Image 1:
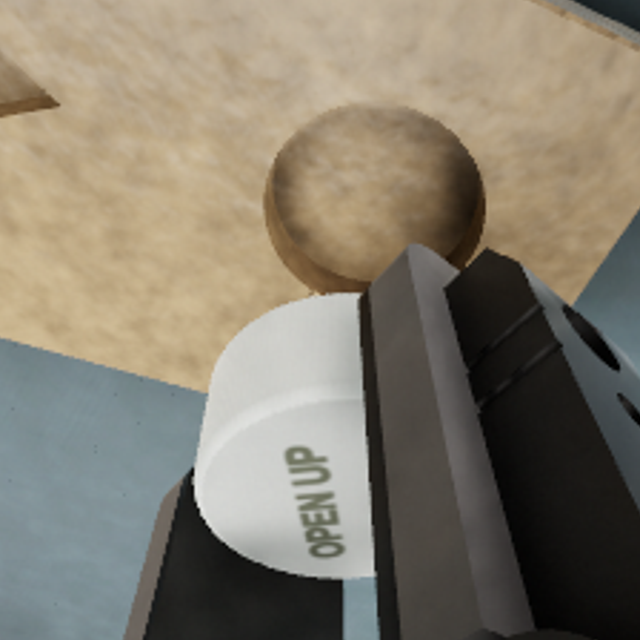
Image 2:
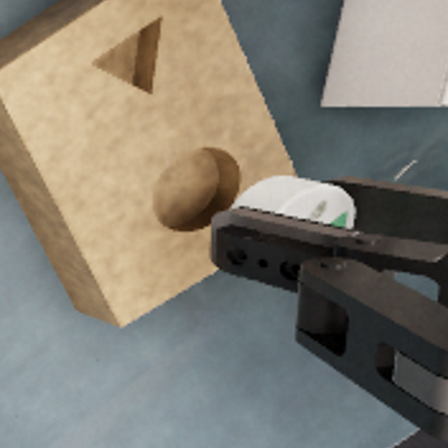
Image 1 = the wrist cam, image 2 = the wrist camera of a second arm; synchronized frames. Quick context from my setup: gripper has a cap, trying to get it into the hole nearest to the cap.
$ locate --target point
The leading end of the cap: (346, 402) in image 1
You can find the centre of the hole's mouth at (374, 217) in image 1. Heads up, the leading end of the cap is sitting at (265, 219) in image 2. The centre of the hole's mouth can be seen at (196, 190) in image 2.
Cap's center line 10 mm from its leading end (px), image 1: (349, 470)
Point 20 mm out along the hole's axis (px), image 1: (370, 291)
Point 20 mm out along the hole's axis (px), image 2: (250, 199)
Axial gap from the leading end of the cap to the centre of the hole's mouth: 32.3 mm
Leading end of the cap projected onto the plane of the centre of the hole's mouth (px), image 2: (177, 202)
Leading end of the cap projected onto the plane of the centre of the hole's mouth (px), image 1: (358, 260)
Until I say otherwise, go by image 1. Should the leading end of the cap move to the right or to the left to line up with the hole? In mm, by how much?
Right, 2.0 mm
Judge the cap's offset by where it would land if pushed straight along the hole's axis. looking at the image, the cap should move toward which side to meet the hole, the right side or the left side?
the right side
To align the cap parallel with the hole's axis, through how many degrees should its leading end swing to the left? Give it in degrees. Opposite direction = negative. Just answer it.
-5
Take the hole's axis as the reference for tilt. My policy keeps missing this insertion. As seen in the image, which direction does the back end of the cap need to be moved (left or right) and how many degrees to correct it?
Left, 5 degrees
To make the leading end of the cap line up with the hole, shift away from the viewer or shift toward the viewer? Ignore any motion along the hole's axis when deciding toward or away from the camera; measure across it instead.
Toward
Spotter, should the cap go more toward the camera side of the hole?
Yes
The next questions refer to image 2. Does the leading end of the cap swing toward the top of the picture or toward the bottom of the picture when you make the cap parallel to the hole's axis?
Down
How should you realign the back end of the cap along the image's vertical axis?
Tilt it up
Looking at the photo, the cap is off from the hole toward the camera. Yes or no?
Yes
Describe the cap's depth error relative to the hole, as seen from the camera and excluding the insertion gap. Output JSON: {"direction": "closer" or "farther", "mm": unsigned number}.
{"direction": "closer", "mm": 5.2}
